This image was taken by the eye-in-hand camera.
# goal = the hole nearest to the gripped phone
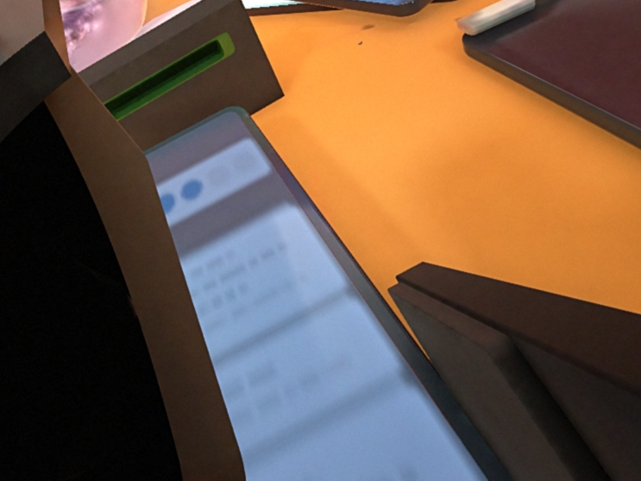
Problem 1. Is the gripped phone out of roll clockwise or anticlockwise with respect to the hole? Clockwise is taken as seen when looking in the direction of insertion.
Clockwise

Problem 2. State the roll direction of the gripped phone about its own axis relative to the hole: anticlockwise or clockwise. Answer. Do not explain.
Clockwise

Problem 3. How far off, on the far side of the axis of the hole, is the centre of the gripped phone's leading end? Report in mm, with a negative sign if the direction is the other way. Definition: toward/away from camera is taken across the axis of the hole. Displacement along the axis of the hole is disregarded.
+16

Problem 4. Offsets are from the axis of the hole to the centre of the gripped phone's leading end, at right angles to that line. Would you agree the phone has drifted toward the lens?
No
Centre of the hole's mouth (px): (161, 82)
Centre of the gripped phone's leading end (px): (175, 141)
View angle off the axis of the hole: 28°
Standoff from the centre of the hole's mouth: 29 mm
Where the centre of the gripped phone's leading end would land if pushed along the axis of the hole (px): (164, 110)
